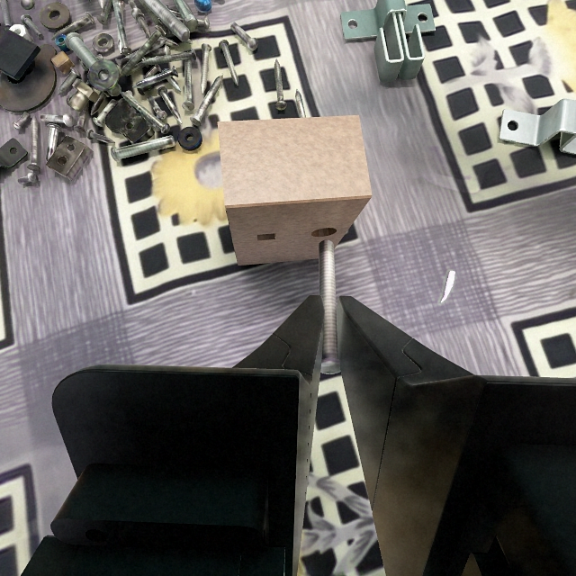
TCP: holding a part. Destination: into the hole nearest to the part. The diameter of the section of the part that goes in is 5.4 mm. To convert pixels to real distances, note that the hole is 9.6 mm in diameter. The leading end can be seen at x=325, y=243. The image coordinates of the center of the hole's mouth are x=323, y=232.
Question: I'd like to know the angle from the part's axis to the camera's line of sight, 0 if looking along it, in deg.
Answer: 51°
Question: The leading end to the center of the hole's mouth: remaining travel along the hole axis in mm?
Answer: 4.2 mm
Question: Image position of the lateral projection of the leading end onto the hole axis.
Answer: x=325, y=243
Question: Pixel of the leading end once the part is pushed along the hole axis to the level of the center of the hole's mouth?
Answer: x=324, y=232
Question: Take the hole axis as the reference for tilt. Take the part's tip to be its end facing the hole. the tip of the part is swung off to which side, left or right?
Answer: right
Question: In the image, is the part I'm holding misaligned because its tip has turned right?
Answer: Yes
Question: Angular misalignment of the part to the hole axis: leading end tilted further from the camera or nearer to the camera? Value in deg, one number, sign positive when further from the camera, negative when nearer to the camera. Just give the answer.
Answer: 23
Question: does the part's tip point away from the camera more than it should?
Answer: yes
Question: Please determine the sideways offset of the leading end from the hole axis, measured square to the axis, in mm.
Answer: 0.3 mm
